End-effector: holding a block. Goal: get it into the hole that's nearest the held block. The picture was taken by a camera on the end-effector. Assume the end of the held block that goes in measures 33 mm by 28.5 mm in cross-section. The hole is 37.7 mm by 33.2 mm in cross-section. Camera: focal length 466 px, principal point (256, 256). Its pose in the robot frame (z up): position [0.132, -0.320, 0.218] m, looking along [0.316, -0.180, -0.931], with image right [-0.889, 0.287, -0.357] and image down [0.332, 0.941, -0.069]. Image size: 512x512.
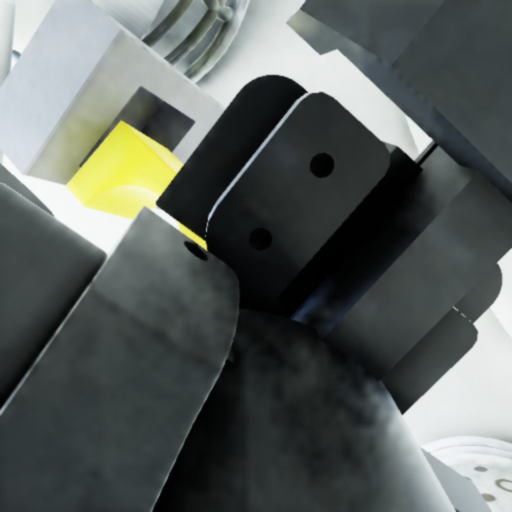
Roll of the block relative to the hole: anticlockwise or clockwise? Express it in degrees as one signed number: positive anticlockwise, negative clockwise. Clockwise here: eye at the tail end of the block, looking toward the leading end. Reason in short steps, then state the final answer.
Across its leading end, its midline runs from (96, 196) to (145, 134)
Matched to the hole, that would run from (97, 196) to (143, 134)
So it's rolled about 4° clockwise
Answer: -4
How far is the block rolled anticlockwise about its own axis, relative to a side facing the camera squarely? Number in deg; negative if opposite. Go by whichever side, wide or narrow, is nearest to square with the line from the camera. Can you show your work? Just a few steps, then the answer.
Across its leading end, its midline runs from (96, 196) to (145, 134)
Square to the camera, that would run from (90, 193) to (149, 138)
So it's rolled about 13° anticlockwise
Answer: 13
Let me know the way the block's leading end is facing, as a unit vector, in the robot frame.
[0.48, -0.88, 0.02]
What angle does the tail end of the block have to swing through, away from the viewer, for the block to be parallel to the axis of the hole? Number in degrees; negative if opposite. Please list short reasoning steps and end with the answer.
If it were straight, the block would be seen about 53° from end-on
It's seen about 54° from end-on
Its tail end leans 54 - 53 = 1° away from the viewer, so its leading end points toward the viewer
Answer: -1
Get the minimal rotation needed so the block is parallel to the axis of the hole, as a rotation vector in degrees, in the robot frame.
[1, 0, 0]
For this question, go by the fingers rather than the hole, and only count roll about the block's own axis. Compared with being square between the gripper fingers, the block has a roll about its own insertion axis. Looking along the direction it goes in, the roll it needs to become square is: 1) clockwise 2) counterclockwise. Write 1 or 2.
2
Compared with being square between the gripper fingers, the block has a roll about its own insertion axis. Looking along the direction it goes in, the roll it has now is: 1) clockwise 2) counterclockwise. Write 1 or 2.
1
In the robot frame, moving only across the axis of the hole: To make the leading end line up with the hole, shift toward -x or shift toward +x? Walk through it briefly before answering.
Move to the right ≈ 11.5 mm, along [-0.85, -0.46, -0.24]
Move away from the viewer ≈ 0.6 mm, along [0.21, 0.11, -0.97]
x: 11.5 × -0.85 + 0.6 × 0.21 = -9.6 mm
Answer: -x
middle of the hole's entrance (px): (142, 142)
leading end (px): (120, 166)
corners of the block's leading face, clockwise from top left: (117, 117), (168, 149), (122, 205), (64, 185)
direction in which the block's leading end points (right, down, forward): [-0.68, -0.67, 0.29]
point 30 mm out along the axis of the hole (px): (195, 194)
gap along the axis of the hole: 1.4 mm
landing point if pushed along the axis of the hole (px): (118, 163)
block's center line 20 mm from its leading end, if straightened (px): (154, 201)
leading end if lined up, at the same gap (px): (144, 144)
